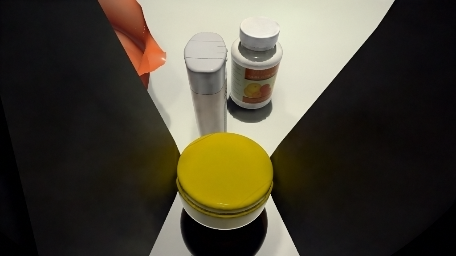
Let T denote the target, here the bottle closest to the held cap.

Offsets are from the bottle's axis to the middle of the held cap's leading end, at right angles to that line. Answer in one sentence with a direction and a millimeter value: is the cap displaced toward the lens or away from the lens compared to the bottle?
It is displaced 5.3 mm away from the lens.

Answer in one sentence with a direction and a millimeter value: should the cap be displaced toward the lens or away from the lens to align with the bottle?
It should be displaced 5.3 mm toward the lens.

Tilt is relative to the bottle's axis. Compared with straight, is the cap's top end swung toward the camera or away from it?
The top end is swung away from the camera.

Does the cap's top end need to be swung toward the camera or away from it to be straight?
The top end needs to be swung toward the camera.

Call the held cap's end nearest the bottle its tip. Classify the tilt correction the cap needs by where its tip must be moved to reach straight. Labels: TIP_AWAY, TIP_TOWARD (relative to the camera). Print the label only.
TIP_AWAY

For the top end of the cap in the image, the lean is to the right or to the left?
right
